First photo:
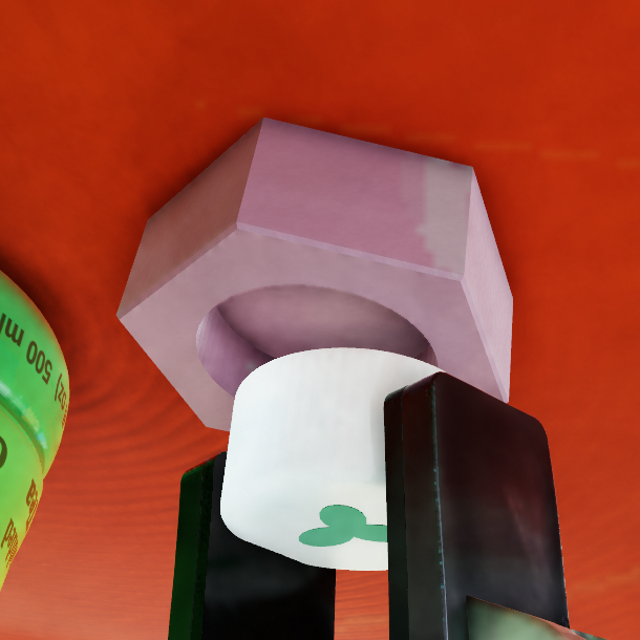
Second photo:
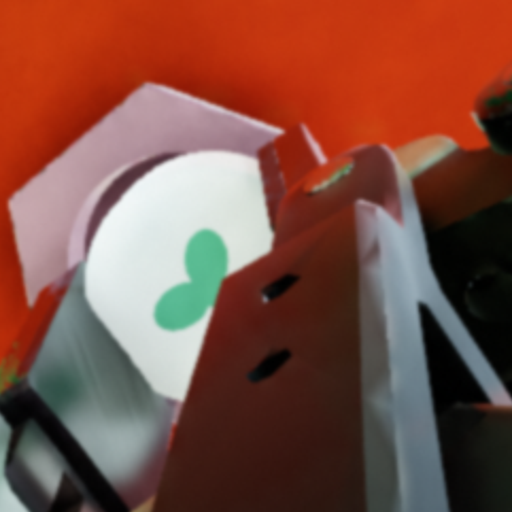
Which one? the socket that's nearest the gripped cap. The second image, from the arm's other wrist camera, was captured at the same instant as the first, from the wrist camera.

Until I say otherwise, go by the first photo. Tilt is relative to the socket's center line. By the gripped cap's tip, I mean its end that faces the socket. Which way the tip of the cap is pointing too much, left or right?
It points too much to the left.

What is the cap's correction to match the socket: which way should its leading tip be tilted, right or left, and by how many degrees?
Right, 4 degrees

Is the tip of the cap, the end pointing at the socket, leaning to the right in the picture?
No

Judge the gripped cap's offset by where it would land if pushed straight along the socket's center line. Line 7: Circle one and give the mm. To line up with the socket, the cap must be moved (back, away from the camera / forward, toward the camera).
Back, away from the camera, 3 mm

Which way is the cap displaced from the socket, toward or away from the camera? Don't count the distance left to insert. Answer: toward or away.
toward

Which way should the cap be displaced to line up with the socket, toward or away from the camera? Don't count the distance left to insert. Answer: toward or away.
away

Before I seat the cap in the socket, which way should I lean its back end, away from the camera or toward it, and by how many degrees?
Toward the camera, by 4 degrees.

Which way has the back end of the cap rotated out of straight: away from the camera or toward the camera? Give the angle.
Away from the camera, 4°

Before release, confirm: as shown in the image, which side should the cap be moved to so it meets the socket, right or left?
Left

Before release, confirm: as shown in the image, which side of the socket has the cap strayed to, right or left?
Right

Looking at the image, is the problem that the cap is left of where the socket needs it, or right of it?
It's right of it.
